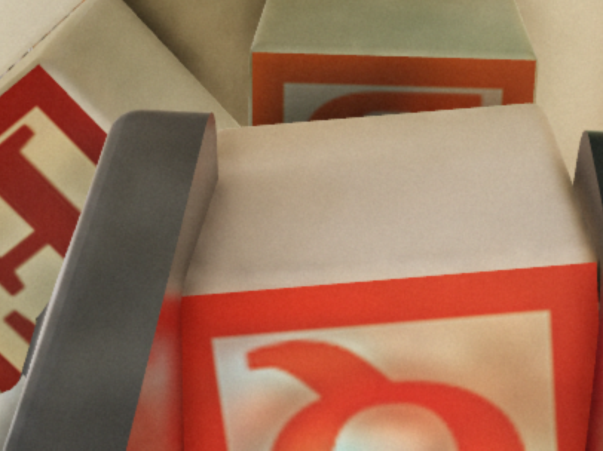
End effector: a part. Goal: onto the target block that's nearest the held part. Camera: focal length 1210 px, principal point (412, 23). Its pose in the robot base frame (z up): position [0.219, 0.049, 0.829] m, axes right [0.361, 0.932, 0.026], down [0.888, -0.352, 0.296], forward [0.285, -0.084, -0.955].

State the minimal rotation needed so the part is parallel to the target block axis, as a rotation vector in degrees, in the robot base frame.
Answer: [0, 0, 0]
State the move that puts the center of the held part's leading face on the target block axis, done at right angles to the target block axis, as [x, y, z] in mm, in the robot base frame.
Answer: [-0.3, 0.1, 0.0]
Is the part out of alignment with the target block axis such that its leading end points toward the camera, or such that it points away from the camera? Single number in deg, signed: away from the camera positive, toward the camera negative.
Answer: 0
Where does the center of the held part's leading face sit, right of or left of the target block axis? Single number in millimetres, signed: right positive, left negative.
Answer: 0.1
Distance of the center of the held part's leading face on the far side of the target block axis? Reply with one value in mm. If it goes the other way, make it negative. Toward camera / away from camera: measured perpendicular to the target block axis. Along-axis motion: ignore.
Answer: 0.3
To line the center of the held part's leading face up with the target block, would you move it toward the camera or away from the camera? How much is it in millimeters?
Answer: 0.3 mm toward
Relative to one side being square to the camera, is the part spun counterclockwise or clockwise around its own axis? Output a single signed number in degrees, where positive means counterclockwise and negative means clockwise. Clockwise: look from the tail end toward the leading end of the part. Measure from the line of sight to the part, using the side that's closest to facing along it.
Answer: 4
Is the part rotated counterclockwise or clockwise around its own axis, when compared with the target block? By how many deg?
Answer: 7° counterclockwise
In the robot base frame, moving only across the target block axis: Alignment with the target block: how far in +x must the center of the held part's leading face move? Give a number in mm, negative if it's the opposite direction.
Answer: -0.3
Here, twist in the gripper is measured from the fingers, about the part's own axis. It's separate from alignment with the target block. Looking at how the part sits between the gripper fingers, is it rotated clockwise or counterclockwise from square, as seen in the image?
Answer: Counterclockwise
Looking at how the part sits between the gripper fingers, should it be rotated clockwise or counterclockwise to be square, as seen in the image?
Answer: Clockwise
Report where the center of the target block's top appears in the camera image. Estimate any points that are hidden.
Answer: (389, 186)
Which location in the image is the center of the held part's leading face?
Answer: (391, 264)
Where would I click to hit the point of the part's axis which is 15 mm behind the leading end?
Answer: (393, 353)
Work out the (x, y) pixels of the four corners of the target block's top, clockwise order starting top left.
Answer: (246, 47), (541, 55), (522, 314), (247, 308)
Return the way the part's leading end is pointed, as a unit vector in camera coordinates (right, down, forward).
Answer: [-0.02, -0.29, 0.96]
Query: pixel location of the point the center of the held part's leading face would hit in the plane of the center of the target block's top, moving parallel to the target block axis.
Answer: (390, 188)
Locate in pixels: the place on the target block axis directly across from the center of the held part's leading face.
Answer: (391, 261)
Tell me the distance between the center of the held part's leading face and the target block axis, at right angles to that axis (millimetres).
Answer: 0.3
